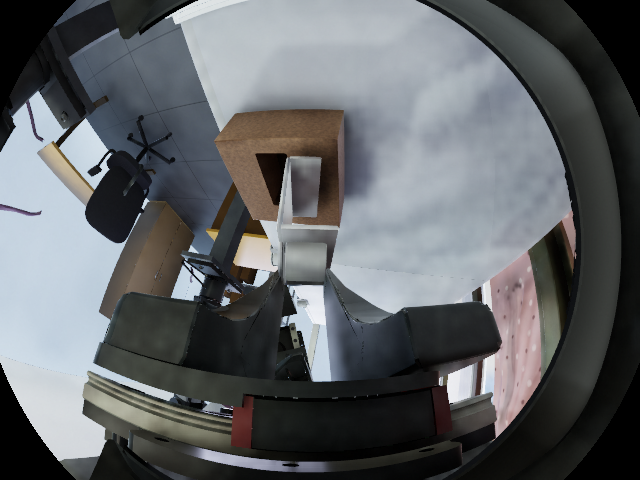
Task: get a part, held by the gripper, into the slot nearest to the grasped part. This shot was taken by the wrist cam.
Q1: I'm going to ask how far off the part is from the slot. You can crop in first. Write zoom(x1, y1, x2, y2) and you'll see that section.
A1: zoom(150, 100, 390, 340)
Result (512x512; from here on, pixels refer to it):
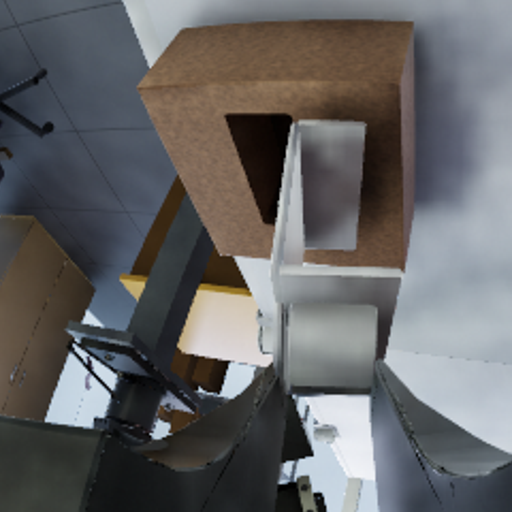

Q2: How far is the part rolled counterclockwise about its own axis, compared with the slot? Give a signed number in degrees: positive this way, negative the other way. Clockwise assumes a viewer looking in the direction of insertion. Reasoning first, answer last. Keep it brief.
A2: Across its leading end, its midline runs from (294, 188) to (360, 190)
Matched to the slot, that would run from (295, 191) to (360, 187)
So it's rolled about 7° clockwise
Answer: -7

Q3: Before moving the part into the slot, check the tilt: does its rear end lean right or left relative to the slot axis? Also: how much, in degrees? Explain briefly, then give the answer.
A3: Leading end at (327, 189)
50 mm back along its center line: (321, 309)
If it were straight, that would be at (292, 314)
The difference has a component of 24.9 px right
At about 3.39 px/mm, that's 24.9 / 3.39 = 7.3 mm
Its rear end leans asin(7.3 / 50) = 8° that way, so its leading end points left
Answer: 8° right

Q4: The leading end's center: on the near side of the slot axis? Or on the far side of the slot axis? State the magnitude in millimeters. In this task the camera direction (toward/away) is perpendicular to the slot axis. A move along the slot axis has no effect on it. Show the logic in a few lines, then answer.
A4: Leading end at (327, 189), slot at (275, 176)
Gap along the axis ≈ 8.3 mm
Pushed straight in, it lands at (332, 172)
Its miss has a component of 21.9 px to the near side
Scale that way ≈ 1.76 px/mm
Offset = 21.9 / 1.76 = 12.4 mm
Answer: 12.4 mm to the near side

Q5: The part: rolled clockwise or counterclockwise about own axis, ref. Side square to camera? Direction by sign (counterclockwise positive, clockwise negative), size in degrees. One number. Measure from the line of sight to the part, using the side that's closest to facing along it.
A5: 2

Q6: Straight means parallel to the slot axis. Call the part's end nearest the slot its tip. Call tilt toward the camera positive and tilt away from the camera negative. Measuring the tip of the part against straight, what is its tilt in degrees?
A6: -8°

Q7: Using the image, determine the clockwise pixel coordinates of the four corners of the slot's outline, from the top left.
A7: (223, 113), (291, 113), (318, 229), (264, 224)

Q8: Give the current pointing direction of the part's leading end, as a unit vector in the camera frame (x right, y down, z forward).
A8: [-0.01, -0.83, 0.56]

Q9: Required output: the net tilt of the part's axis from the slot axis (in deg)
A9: 11
